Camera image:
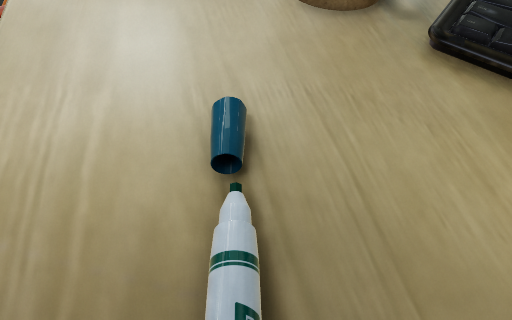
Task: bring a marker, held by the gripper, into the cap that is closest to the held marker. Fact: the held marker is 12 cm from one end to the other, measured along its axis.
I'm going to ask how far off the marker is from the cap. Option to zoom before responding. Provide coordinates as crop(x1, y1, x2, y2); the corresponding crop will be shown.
crop(170, 140, 270, 240)
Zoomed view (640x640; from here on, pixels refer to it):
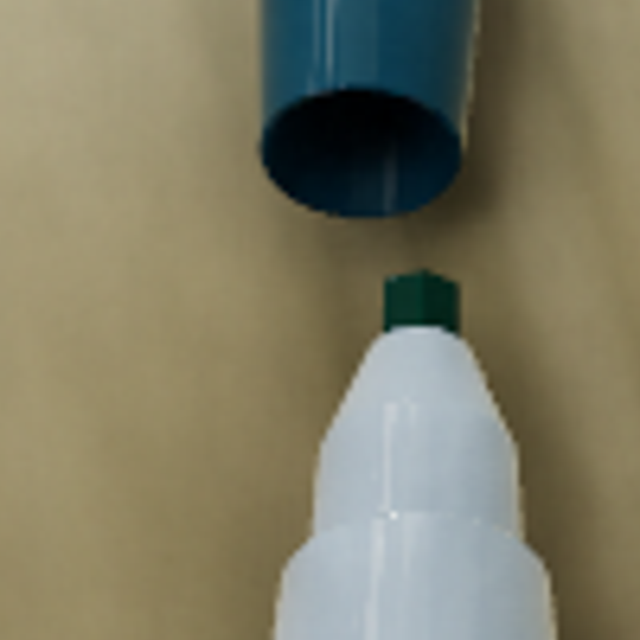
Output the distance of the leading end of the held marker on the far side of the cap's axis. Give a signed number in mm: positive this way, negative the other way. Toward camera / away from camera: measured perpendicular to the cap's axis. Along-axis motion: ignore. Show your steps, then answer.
Leading end at (413, 273), cap at (361, 154)
Gap along the axis ≈ 10.3 mm
Pushed straight in, it lands at (417, 153)
Its miss has a component of 3.1 px nearer to the camera
Scale that way ≈ 9.78 px/mm
Offset = 3.1 / 9.78 = 0.3 mm
Answer: -0.3
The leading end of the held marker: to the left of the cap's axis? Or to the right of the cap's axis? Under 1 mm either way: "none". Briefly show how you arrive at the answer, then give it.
Leading end at (413, 273), cap at (361, 154)
Gap along the axis ≈ 10.3 mm
Pushed straight in, it lands at (417, 153)
Its miss has a component of 55.7 px to the right
Scale that way ≈ 14.85 px/mm
Offset = 55.7 / 14.85 = 3.8 mm
Answer: Right
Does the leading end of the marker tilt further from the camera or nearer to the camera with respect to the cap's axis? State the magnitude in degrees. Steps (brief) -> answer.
If it were straight, the marker would be seen about 51° from end-on
It's seen about 50° from end-on
Its tail end leans 51 - 50 = 1° nearer to the camera, so its leading end points further from the camera
Answer: Further, 1°
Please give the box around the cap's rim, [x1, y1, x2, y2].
[265, 89, 456, 216]
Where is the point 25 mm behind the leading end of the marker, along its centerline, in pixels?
(406, 602)
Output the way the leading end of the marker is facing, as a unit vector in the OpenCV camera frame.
[-0.02, -0.72, 0.69]
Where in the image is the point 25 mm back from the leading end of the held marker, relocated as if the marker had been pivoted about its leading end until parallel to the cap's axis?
(404, 610)
